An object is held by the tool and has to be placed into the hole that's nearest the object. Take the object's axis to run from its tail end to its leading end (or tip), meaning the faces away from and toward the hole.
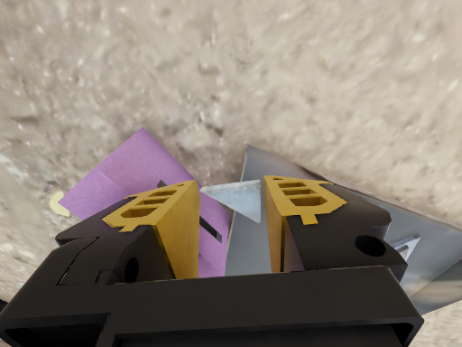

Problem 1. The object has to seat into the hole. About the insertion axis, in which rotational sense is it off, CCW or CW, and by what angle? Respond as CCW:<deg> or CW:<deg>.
CCW:7
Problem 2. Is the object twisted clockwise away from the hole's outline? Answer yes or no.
No
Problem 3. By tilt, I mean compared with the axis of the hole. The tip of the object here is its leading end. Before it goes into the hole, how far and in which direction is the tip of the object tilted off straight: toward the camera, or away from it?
10° away from the camera
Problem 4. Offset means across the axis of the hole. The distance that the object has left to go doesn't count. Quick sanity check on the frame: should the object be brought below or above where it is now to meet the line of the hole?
Above
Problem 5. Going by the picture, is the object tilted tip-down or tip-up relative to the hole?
tip-down
